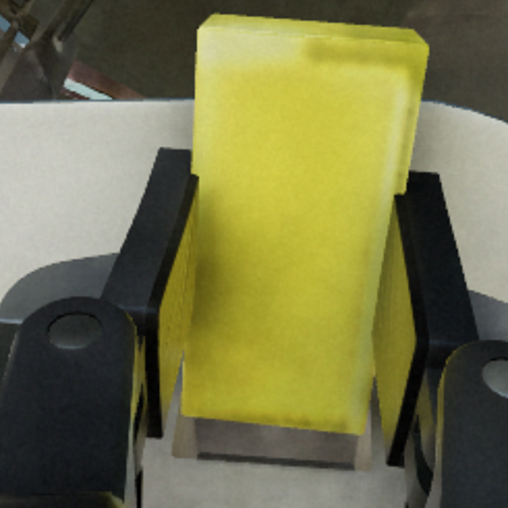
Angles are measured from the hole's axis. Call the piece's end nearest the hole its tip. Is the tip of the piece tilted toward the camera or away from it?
toward

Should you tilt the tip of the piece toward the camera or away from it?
away

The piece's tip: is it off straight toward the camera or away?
Toward, by 23°.

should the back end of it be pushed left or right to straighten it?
left

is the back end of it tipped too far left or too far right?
right

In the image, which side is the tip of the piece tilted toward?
Left
